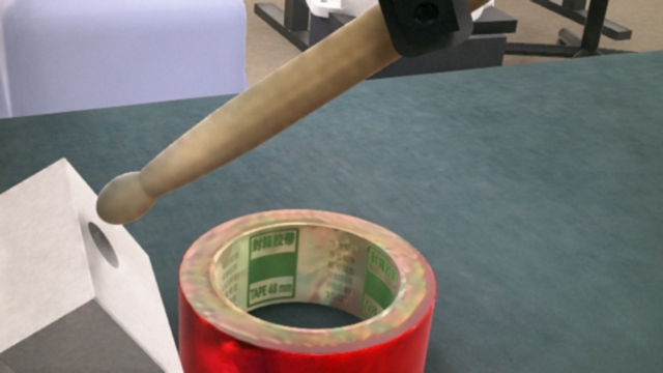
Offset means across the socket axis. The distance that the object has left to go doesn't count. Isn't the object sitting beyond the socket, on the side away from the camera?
No
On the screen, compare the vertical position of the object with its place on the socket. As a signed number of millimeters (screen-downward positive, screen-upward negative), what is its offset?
-8.9 mm
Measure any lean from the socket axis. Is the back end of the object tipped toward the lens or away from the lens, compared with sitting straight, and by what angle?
Toward the lens, 20°
